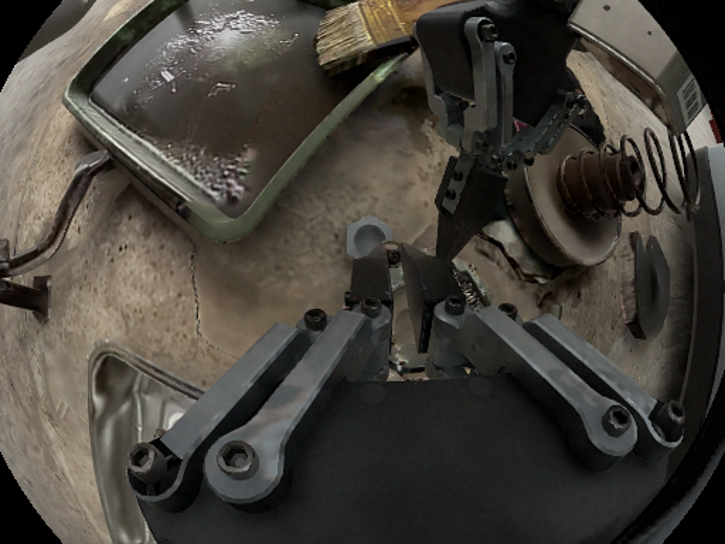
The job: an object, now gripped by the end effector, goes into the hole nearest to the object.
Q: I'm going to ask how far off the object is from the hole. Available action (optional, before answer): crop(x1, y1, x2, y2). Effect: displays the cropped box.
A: crop(320, 180, 470, 330)
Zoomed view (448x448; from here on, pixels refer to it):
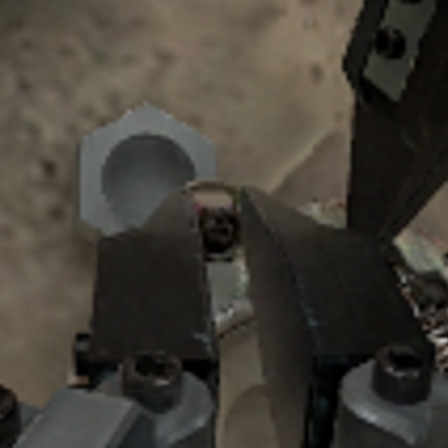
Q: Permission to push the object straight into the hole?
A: Not yet. Swing the object's rear end 2° right and 24° up in the image, pivoting on its lower end. Move the object 0.66 cm left and 1.06 cm up in the image. Then guide it straight in.
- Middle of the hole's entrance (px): x=148, y=180
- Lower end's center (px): x=207, y=219
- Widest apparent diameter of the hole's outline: 96 px
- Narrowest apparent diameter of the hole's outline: 93 px
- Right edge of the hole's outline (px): x=196, y=181
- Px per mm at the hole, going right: 5.1
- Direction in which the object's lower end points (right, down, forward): [-0.06, -0.35, 0.94]
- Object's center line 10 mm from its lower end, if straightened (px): x=220, y=211
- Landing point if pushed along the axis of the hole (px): x=182, y=234
